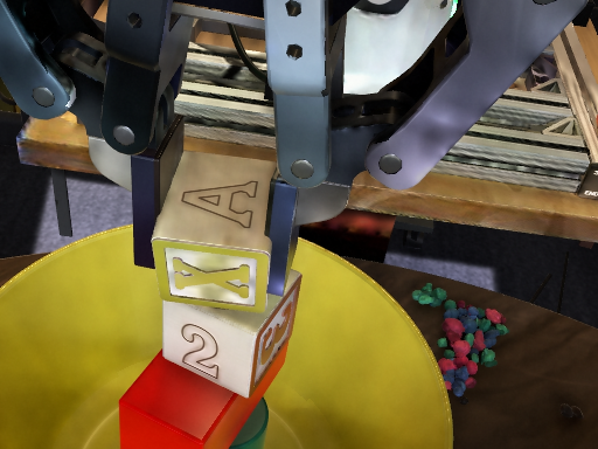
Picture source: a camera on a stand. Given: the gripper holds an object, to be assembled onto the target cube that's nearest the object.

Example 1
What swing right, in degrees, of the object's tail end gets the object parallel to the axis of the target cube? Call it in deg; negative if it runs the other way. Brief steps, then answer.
Leading end at (221, 262)
30 mm back along its center line: (220, 196)
If it were straight, that would be at (227, 181)
The difference has a component of 5.4 px left
At about 3.9 px/mm, that's 5.4 / 3.9 = 1.4 mm
Its tail end leans asin(1.4 / 30) = 3° that way, so its leading end points right
So: 3

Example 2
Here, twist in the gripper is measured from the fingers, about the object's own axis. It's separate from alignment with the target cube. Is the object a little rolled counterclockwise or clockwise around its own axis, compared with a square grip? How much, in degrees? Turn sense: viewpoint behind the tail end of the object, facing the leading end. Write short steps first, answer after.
Across its leading end, its midline runs from (170, 256) to (272, 268)
Square in the fingers, that would run from (171, 252) to (271, 273)
So it's rolled about 6° counterclockwise
So: Counterclockwise, 6°

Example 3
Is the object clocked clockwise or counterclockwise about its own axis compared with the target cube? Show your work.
Across its leading end, its midline runs from (170, 256) to (272, 268)
Matched to the target cube, that would run from (177, 241) to (266, 284)
So it's rolled about 22° counterclockwise
So: Counterclockwise

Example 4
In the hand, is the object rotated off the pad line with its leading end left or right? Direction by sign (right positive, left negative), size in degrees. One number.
0

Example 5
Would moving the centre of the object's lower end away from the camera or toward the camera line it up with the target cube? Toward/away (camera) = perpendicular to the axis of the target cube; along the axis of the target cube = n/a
Toward

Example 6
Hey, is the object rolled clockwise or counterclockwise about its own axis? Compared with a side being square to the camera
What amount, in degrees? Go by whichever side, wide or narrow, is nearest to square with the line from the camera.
Clockwise, 10°

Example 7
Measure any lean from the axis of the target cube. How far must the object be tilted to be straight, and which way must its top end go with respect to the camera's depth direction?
11 degrees, top end away from the camera

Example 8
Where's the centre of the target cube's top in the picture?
(234, 281)

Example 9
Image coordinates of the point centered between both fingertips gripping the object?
(217, 258)

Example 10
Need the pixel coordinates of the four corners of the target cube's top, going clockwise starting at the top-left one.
(215, 233), (303, 271), (256, 336), (161, 292)

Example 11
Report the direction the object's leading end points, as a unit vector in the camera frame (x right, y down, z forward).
[-0.07, 0.60, 0.80]

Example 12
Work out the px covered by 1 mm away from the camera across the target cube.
2.5

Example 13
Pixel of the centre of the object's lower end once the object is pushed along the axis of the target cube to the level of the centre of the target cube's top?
(220, 277)

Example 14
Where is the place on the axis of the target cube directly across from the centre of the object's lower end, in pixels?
(236, 267)
